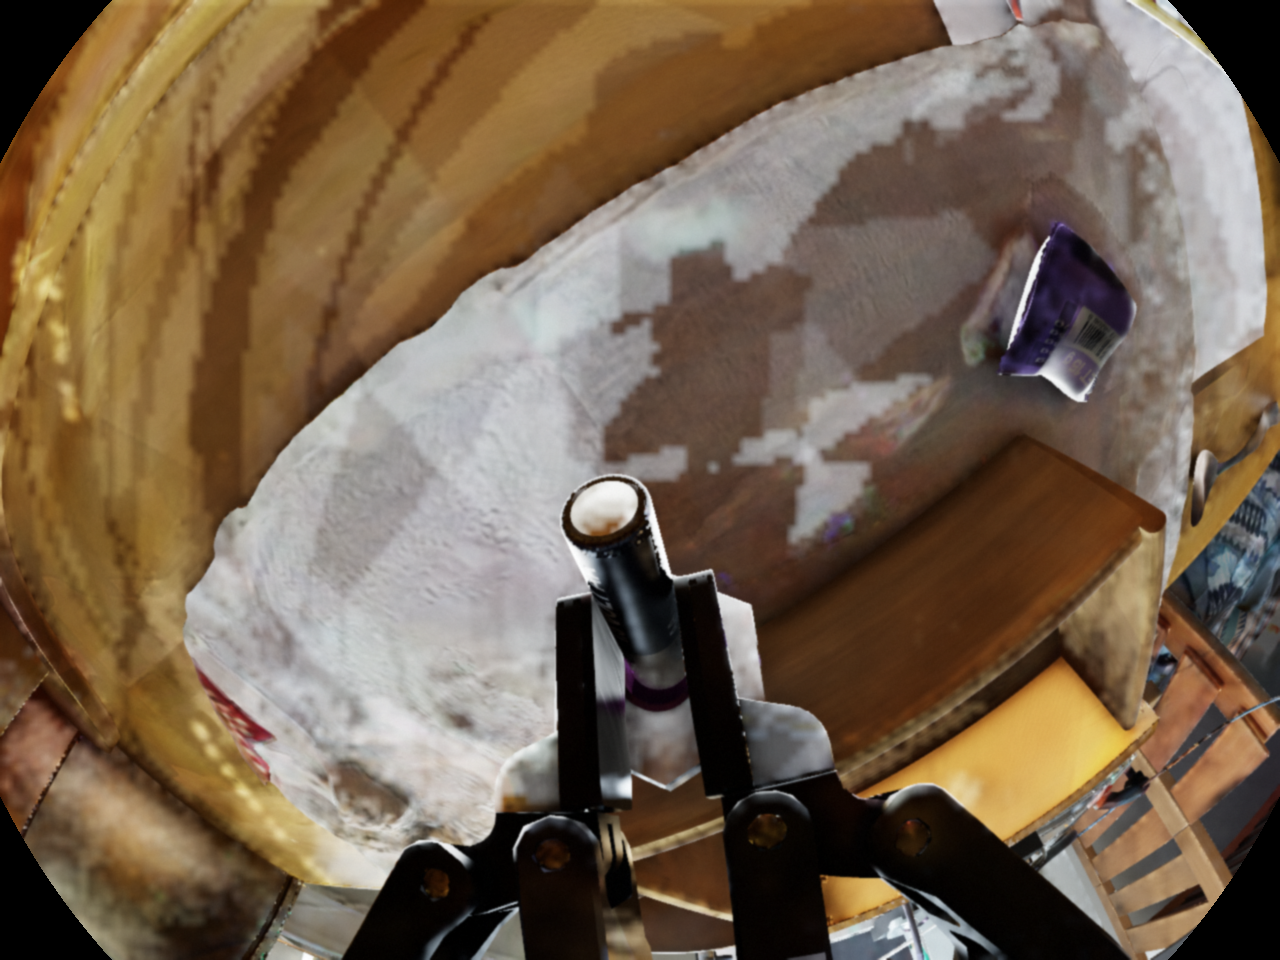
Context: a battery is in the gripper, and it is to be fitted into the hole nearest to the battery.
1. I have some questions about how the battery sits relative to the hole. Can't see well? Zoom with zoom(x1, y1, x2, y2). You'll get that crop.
zoom(550, 470, 820, 740)
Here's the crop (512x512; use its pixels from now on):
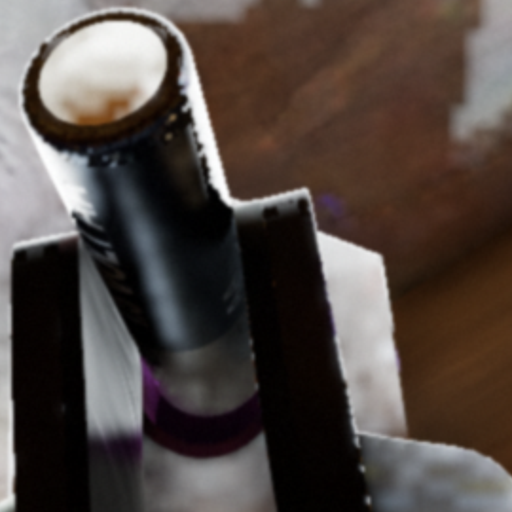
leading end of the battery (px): (213, 365)
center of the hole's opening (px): (202, 377)
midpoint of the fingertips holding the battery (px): (179, 260)
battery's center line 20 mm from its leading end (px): (185, 278)
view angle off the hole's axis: 16.1°
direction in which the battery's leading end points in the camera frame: [0.17, 0.72, 0.68]
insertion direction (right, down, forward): [0.09, 0.61, 0.79]
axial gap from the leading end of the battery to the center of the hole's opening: 1.5 mm
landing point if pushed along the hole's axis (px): (213, 368)
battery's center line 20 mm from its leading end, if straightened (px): (202, 305)
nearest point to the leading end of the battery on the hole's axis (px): (202, 373)
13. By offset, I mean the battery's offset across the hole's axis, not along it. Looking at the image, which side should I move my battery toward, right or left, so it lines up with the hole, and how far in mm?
Left, 1.4 mm
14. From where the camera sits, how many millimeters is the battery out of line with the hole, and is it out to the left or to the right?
1.4 mm, to the right
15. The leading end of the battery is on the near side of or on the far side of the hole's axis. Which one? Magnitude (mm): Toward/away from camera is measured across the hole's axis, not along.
0.8 mm to the far side
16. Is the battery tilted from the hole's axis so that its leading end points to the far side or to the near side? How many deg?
9.3° to the near side
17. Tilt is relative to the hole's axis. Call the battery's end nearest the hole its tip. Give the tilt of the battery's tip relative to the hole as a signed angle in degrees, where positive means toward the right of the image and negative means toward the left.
+3.1°
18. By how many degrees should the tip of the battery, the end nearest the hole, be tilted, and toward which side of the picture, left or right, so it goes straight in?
3.1° to the left
